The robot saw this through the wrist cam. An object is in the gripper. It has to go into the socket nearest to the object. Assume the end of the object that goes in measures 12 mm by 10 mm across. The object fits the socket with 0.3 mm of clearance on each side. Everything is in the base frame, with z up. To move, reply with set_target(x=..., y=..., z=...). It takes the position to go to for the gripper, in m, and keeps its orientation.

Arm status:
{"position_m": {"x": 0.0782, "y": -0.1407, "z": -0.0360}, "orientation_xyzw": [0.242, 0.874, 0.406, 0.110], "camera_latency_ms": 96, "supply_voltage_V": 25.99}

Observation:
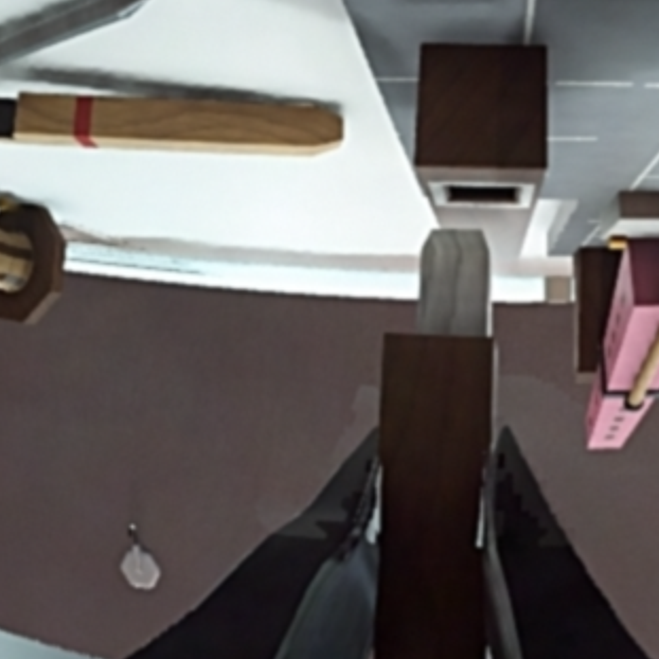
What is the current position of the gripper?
{"x": 0.0782, "y": -0.1407, "z": -0.0360}
